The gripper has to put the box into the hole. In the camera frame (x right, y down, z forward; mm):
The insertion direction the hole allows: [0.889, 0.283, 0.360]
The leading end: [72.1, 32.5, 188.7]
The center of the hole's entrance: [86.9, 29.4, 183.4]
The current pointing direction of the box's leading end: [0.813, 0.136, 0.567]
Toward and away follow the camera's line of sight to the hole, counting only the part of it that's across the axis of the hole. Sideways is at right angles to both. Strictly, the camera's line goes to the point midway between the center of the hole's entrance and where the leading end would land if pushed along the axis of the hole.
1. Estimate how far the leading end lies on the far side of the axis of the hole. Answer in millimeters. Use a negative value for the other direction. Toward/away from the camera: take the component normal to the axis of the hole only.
10.0
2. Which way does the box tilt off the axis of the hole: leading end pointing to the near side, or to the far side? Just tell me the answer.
Far side
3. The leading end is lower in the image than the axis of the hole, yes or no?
Yes
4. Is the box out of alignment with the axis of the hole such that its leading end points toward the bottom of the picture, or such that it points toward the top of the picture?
Up
